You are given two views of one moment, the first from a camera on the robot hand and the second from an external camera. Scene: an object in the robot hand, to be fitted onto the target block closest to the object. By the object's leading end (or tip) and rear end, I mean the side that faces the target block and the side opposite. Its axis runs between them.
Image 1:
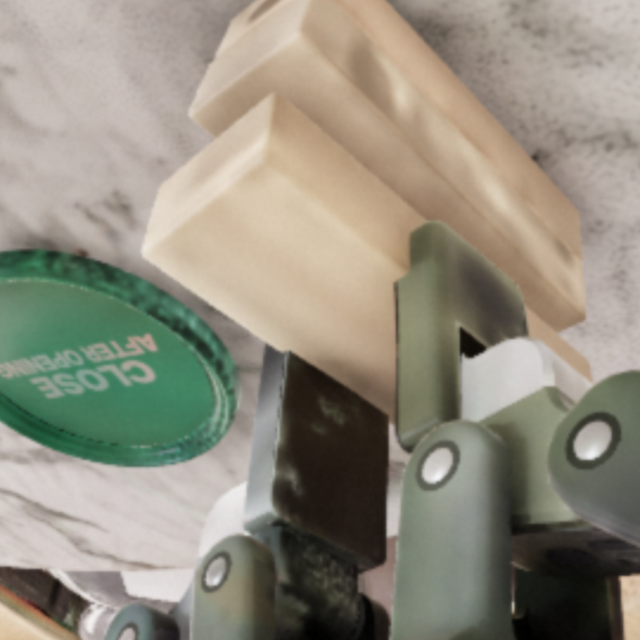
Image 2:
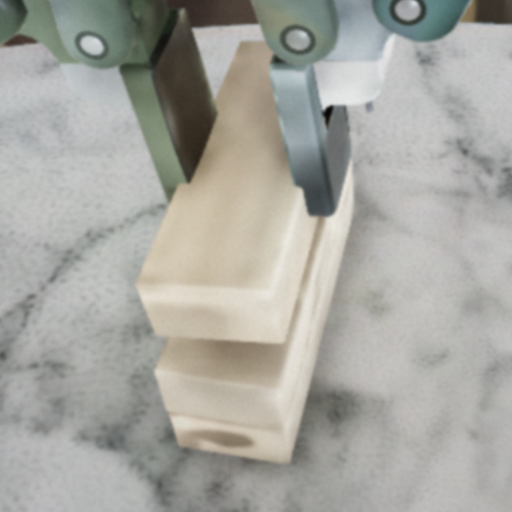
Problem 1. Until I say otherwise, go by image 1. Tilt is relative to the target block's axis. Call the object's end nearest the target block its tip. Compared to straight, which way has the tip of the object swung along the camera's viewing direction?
Away from the camera

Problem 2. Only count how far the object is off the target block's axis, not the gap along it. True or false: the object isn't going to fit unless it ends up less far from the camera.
True

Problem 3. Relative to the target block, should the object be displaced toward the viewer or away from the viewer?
Toward the viewer

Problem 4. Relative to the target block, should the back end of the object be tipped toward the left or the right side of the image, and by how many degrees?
Toward the left side, 6 degrees
